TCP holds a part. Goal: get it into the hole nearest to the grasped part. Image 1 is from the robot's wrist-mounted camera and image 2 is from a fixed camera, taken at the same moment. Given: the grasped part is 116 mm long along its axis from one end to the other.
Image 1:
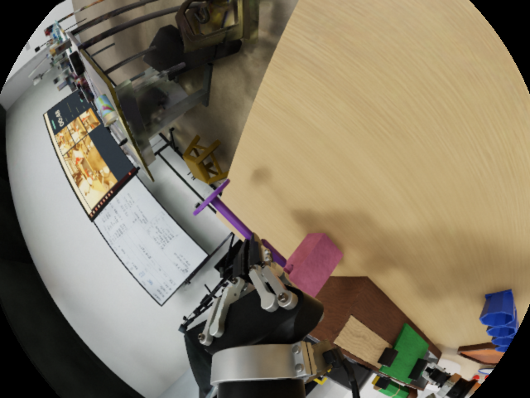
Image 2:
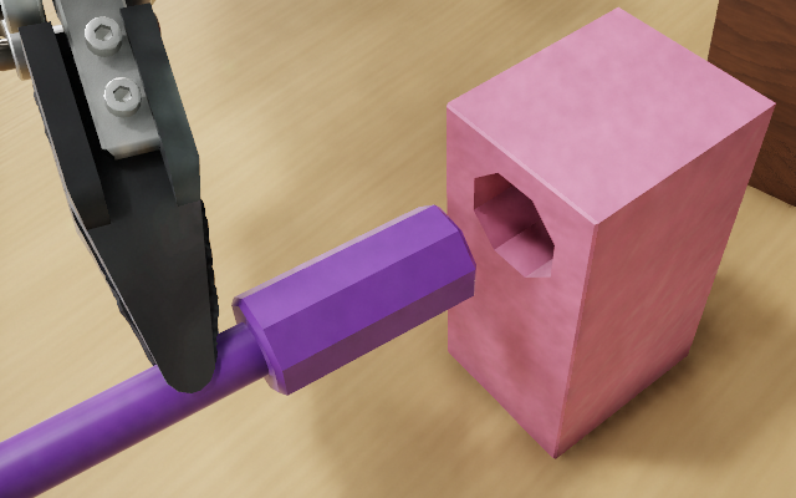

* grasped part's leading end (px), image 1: x=281, y=265
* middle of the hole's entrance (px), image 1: x=286, y=271
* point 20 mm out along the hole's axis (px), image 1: x=275, y=261
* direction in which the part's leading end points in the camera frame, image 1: [0.66, 0.72, 0.23]
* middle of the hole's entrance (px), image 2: x=511, y=226
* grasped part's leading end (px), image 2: x=450, y=248
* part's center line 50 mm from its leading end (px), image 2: x=200, y=376
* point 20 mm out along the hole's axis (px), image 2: x=428, y=280
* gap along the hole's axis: 12.3 mm
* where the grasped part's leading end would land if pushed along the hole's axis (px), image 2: x=500, y=216
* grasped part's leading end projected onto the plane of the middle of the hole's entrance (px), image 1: x=287, y=271

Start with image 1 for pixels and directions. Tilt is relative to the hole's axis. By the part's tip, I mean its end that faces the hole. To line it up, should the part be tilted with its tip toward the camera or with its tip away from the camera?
Tilt it 5° with its tip toward the camera.

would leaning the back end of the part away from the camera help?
yes

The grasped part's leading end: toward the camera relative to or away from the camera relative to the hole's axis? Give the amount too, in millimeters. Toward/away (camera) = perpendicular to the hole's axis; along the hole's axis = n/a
toward, 3.1 mm

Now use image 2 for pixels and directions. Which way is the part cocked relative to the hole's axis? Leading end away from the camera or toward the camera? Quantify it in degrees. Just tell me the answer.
toward, 2°
